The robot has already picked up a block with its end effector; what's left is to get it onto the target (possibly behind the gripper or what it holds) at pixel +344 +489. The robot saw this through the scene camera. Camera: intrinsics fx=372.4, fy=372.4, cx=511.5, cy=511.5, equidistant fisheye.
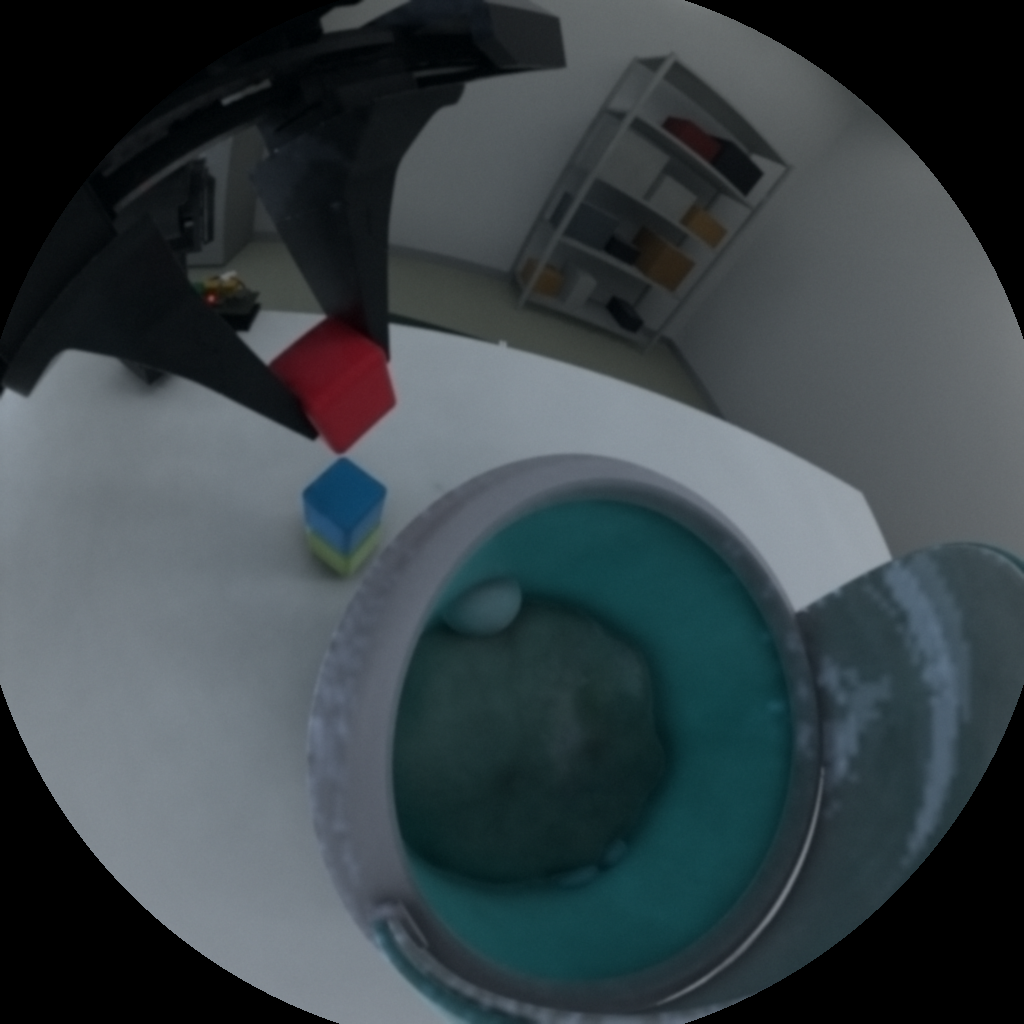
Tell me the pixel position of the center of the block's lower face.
(345, 409)
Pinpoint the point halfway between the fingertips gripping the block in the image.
(347, 390)
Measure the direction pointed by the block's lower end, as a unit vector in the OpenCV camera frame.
[-0.11, 0.30, 0.95]
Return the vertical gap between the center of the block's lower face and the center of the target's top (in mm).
38.2 mm
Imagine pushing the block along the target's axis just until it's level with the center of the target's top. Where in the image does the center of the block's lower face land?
(340, 479)
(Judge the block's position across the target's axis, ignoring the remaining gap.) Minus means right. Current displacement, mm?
2.1 mm
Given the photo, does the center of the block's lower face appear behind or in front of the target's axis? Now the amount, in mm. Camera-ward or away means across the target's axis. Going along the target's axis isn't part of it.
behind, 4.5 mm
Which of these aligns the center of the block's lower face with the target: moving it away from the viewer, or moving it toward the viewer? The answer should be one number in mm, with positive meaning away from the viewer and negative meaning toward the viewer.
-4.5
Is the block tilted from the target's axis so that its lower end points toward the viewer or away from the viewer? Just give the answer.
away
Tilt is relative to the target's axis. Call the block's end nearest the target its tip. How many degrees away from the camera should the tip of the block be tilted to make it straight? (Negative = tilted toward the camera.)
-12°
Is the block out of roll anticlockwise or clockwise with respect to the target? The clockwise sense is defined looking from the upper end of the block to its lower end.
clockwise
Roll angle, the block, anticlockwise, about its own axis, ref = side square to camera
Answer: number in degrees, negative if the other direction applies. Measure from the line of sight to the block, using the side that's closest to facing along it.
17
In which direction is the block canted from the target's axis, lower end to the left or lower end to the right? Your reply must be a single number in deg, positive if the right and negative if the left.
19
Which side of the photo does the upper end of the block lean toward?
The left.
